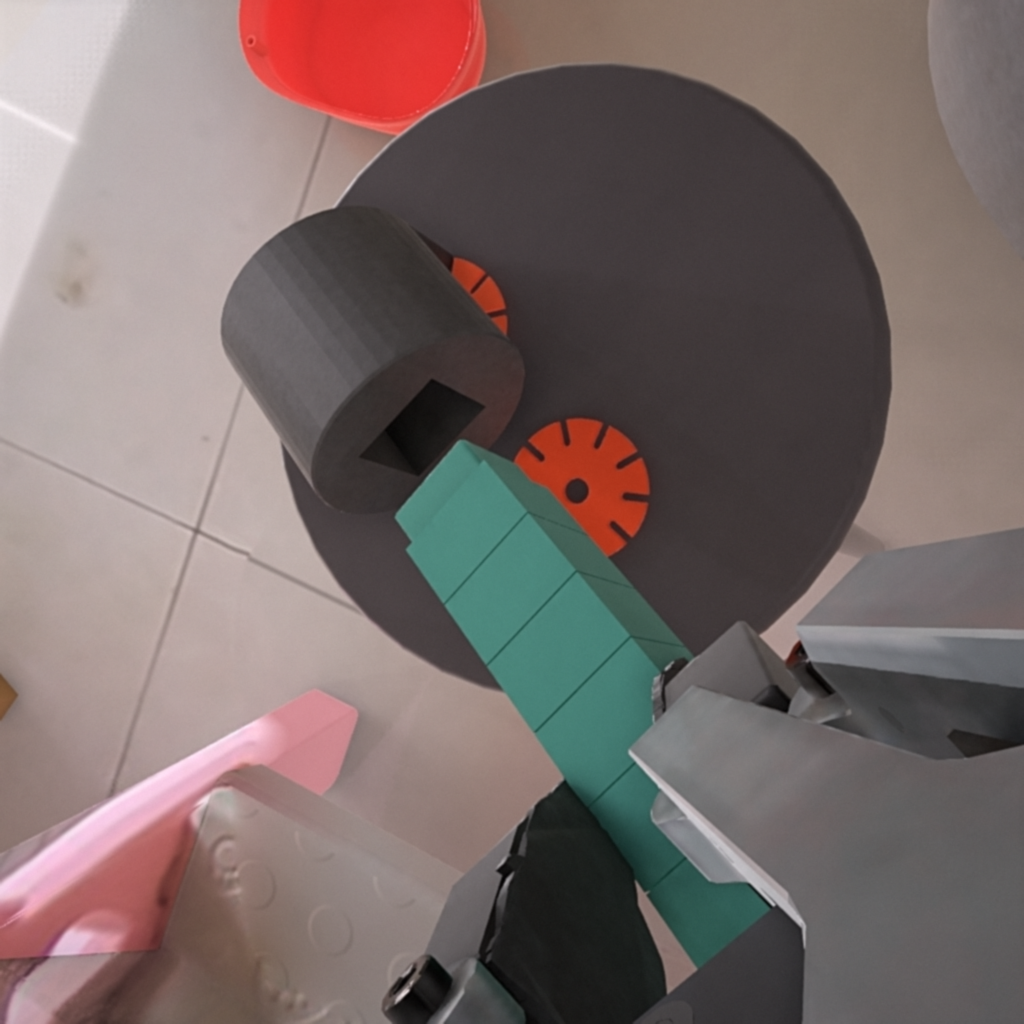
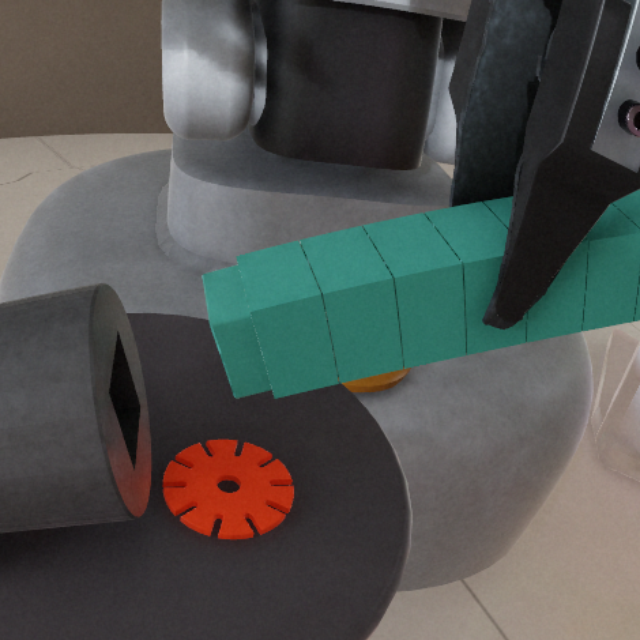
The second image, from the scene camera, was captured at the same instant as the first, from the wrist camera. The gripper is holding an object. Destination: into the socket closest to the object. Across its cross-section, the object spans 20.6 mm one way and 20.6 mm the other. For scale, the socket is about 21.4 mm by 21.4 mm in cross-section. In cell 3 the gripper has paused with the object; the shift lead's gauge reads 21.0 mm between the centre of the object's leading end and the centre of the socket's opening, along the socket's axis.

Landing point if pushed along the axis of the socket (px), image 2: (113, 350)
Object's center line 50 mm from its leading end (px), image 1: (627, 706)
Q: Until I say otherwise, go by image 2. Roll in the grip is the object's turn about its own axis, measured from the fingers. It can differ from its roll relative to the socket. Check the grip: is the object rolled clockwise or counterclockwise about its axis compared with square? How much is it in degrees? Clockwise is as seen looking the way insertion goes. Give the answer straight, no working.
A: Counterclockwise, 7°
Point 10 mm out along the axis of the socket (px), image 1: (451, 465)
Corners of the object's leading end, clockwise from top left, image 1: (460, 437), (518, 464), (455, 535), (392, 516)
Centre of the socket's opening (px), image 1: (424, 430)
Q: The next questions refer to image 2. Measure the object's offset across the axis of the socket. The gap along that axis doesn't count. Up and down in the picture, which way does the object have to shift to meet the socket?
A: Down
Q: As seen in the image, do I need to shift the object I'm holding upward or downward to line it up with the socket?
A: downward
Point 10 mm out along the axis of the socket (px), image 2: (173, 393)
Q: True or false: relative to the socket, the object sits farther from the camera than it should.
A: False
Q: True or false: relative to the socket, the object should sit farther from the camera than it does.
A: True
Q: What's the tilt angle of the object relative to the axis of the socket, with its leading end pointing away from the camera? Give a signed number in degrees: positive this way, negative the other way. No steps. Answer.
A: 2
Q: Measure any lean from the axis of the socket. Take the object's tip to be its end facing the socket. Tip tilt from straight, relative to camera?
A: 2° away from the camera.
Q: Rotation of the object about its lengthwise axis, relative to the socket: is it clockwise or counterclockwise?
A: Counterclockwise
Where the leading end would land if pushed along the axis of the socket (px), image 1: (398, 410)
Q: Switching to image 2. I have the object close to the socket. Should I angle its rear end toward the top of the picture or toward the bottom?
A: Bottom
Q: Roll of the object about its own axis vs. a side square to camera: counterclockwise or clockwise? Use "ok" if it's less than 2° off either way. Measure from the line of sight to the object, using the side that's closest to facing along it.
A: Counterclockwise
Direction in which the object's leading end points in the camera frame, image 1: [-0.54, -0.66, 0.52]
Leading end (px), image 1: (457, 489)
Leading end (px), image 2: (218, 335)
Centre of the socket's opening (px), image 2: (126, 400)
